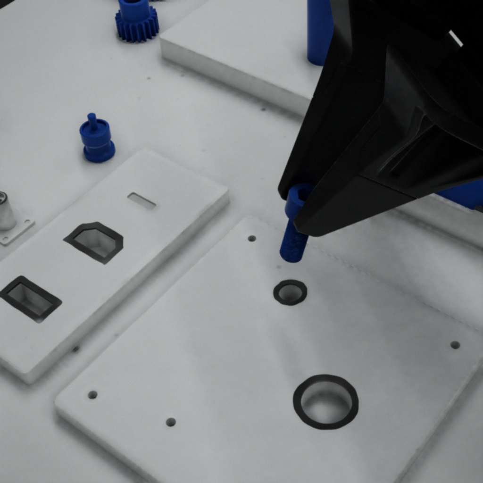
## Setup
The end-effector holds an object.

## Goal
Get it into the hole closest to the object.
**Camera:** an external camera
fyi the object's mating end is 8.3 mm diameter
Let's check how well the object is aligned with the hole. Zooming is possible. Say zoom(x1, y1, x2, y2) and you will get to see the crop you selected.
zoom(250, 220, 360, 330)
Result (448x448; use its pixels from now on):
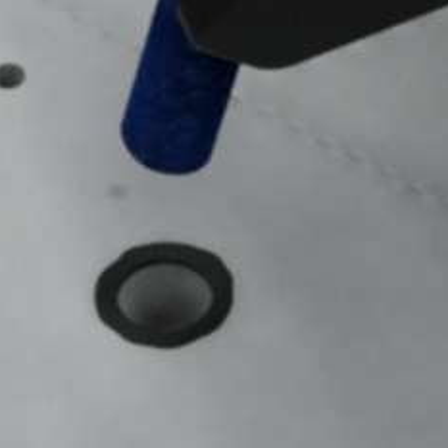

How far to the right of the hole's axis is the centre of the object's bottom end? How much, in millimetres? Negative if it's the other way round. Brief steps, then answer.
Lower end at (165, 141), hole at (164, 294)
Gap along the axis ≈ 23.8 mm
Pushed straight in, it lands at (170, 315)
Its miss has a component of 5.1 px right
Scale that way ≈ 10.89 px/mm
Offset = 5.1 / 10.89 = 0.5 mm
Final answer: +0.5

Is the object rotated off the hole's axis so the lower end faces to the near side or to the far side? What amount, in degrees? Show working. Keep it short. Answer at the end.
Lower end at (165, 141)
10 mm back along its center line: (188, 60)
If it were straight, that would be at (163, 62)
The difference has a component of 3.4 px to the far side
At about 8.53 px/mm, that's 3.4 / 8.53 = 0.4 mm
Its tail end leans asin(0.4 / 10) = 2° that way, so its lower end points to the near side
Final answer: 2 degrees to the near side

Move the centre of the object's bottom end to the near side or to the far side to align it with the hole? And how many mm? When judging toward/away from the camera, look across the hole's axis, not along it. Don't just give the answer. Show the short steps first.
Lower end at (165, 141), hole at (164, 294)
Gap along the axis ≈ 23.8 mm
Pushed straight in, it lands at (170, 315)
Its miss has a component of 21.5 px to the near side
Scale that way ≈ 8.37 px/mm
Offset = 21.5 / 8.37 = 2.6 mm
Final answer: 2.6 mm to the far side

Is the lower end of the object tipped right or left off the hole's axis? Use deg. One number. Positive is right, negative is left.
-12

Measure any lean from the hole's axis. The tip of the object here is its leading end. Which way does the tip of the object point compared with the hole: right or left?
Left
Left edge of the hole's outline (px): (116, 295)
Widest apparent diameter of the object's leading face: 95 px
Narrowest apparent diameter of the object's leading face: 66 px
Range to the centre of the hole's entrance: 31.9 cm
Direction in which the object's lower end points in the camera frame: [-0.16, 0.70, 0.69]
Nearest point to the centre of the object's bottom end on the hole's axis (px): (159, 120)
